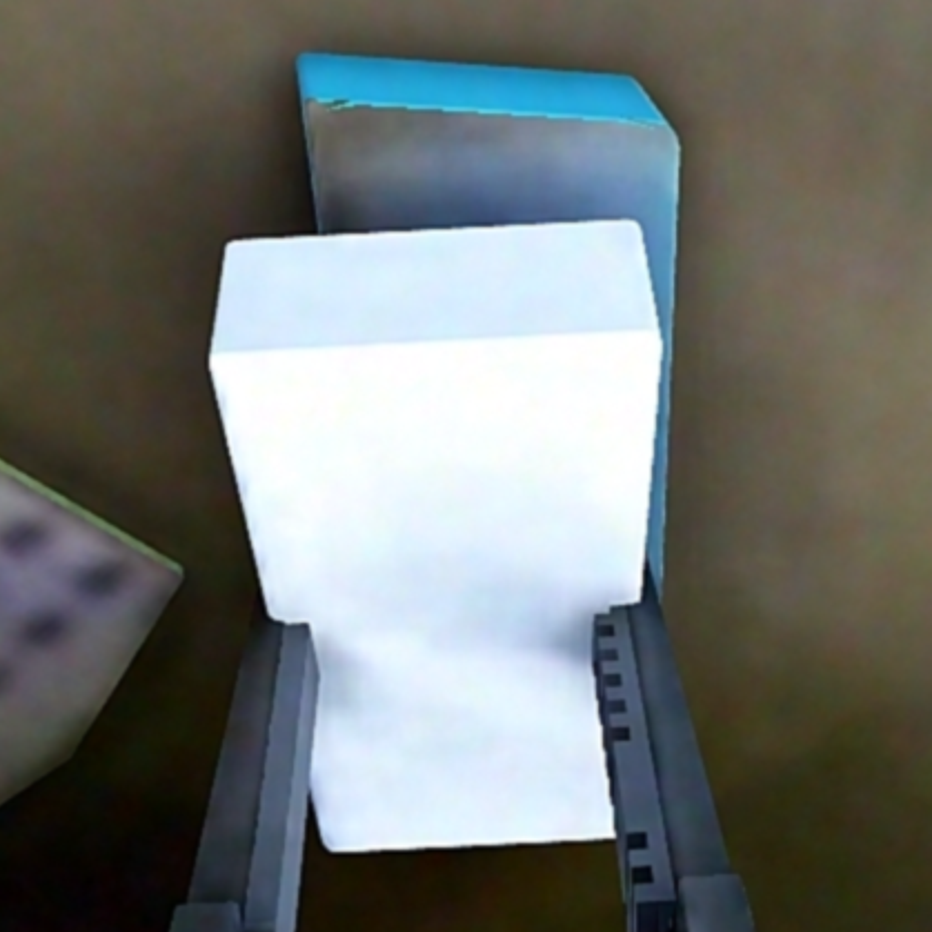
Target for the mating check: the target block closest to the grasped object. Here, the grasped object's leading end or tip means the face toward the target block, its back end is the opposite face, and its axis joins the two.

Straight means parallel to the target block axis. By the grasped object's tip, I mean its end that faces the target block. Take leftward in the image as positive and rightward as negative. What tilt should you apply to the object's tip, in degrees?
10°
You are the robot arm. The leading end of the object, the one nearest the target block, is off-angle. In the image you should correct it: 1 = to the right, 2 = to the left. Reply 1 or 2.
2
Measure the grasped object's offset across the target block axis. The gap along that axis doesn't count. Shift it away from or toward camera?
Away
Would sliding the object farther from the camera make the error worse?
No
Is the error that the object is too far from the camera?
No
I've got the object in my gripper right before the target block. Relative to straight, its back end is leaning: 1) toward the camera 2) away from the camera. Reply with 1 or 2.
2
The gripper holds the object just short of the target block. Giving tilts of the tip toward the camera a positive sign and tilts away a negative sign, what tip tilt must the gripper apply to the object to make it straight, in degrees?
-12°
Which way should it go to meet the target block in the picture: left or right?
Right
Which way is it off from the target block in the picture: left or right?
Left
